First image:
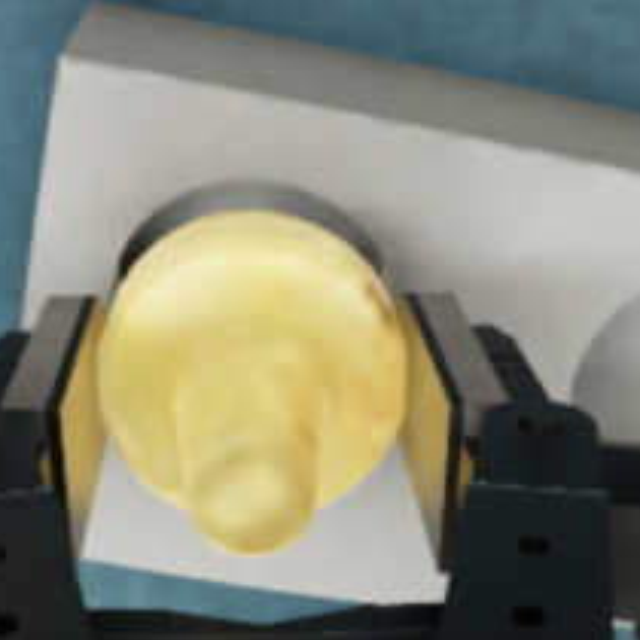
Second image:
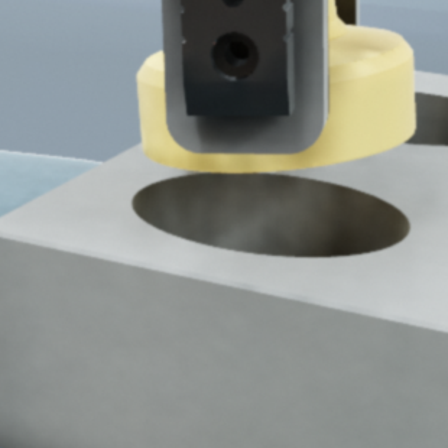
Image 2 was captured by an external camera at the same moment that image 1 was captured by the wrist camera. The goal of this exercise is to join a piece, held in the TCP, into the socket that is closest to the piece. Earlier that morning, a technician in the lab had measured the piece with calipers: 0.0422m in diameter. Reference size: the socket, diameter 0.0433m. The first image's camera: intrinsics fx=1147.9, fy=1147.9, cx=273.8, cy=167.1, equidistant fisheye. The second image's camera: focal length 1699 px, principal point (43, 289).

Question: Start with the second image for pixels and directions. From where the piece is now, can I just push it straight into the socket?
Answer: Not yet. Tilt the piece's rear end 10.8 degrees right, pivoting on its leading end. Then slide it straight in.
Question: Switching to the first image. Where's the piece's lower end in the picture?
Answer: (251, 351)
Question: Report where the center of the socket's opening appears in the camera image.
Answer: (249, 312)
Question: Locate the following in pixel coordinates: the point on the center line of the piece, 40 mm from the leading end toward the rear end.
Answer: (253, 473)
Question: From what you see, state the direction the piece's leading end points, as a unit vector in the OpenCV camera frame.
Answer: [-0.02, -0.18, 0.98]
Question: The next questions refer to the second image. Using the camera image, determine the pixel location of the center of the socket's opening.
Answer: (270, 211)
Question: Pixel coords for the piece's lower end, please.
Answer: (278, 141)
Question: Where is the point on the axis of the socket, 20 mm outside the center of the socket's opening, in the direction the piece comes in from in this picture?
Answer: (282, 86)
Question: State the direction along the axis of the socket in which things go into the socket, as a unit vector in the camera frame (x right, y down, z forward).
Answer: [-0.05, 0.94, 0.35]
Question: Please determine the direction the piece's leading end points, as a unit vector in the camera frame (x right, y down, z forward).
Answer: [0.13, 0.95, 0.29]
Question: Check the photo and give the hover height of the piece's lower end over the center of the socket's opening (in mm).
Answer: 11 mm
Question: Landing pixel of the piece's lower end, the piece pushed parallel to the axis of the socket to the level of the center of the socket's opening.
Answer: (271, 211)
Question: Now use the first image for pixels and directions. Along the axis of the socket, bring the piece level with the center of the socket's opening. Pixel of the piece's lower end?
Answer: (252, 313)
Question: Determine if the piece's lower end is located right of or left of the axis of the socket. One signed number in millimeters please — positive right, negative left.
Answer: 0
